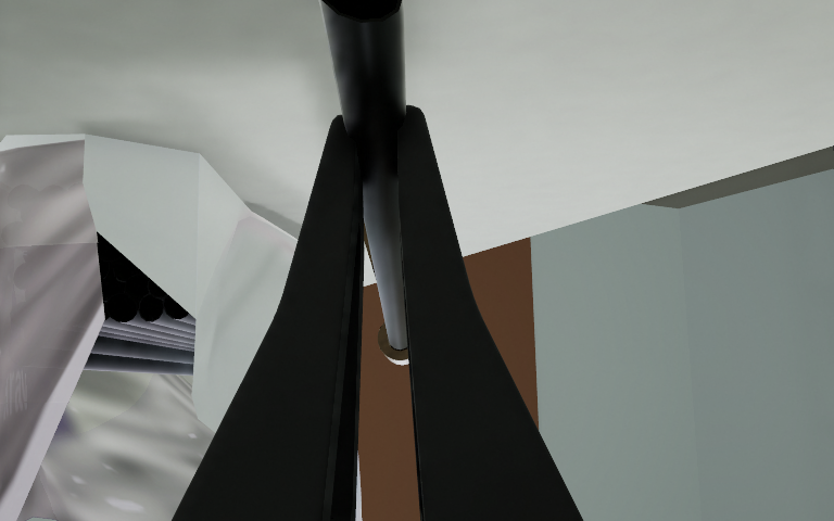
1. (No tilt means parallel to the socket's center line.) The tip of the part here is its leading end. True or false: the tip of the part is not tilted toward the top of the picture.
True
